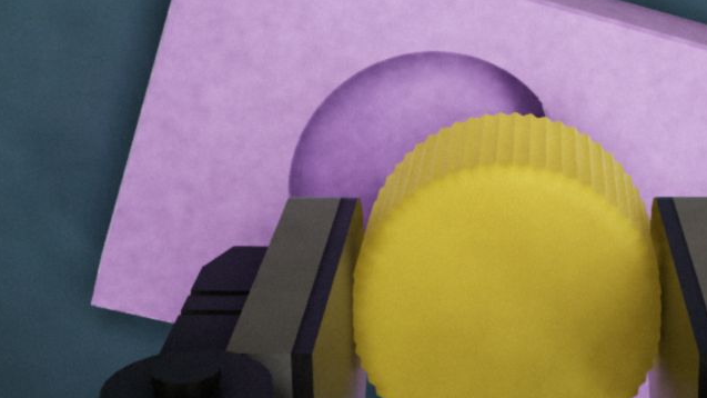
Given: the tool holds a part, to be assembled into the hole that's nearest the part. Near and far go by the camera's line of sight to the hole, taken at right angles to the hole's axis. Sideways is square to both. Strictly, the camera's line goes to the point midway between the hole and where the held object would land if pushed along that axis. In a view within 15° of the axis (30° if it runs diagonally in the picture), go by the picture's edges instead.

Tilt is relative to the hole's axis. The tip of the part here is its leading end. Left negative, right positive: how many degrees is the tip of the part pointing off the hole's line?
9°

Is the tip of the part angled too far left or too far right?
Too far right

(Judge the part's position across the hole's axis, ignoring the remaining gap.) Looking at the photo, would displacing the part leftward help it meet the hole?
Yes

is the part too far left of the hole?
no

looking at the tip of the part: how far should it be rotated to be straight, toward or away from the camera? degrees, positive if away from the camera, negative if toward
-5°

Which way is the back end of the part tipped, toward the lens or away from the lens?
Toward the lens
